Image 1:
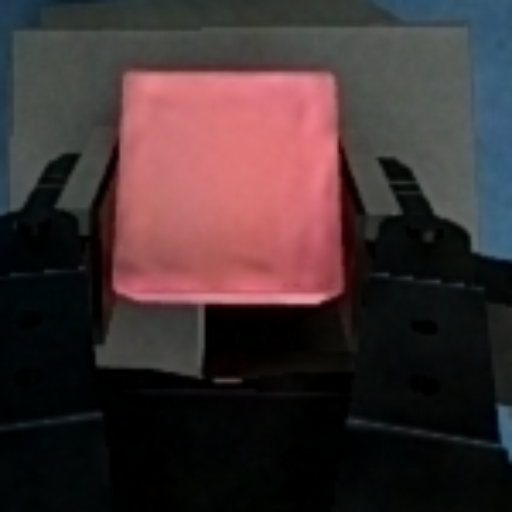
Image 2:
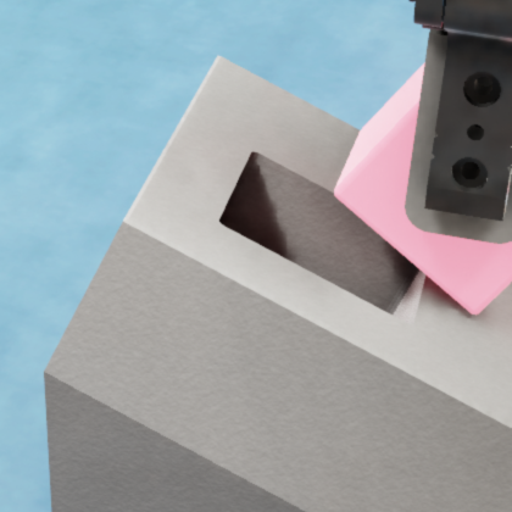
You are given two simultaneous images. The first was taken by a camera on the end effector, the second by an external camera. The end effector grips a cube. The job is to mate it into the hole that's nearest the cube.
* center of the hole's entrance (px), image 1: [296, 276]
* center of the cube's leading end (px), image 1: [228, 209]
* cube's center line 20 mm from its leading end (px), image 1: [228, 192]
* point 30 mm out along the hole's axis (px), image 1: [308, 305]
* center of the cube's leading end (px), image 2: [414, 222]
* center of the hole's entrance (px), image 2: [329, 234]
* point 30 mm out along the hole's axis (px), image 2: [405, 102]
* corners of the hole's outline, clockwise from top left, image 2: [252, 149], [433, 245], [413, 326], [218, 222]
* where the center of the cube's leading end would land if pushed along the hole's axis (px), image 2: [402, 243]
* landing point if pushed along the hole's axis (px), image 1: [228, 206]
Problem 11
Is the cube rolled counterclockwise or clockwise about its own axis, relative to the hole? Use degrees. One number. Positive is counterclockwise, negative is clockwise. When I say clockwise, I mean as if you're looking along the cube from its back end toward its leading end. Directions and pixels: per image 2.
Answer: -1
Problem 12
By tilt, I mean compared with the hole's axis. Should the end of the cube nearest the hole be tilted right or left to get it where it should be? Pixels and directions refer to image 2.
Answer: right
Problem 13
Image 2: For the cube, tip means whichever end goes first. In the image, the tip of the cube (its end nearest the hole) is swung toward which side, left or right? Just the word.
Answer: left
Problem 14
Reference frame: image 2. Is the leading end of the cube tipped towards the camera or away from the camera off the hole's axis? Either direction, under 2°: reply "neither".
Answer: neither
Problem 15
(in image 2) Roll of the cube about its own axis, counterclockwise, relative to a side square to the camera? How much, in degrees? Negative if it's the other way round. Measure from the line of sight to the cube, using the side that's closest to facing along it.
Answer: 9
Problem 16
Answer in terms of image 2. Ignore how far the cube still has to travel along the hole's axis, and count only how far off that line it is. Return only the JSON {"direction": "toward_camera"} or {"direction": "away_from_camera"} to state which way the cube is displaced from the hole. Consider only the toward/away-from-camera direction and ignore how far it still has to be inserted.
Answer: {"direction": "away_from_camera"}
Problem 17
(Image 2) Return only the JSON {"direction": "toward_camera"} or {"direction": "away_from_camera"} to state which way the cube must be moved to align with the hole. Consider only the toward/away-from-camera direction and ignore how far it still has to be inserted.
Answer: {"direction": "toward_camera"}
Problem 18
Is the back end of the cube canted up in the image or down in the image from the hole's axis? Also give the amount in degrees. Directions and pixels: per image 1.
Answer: up, 13°
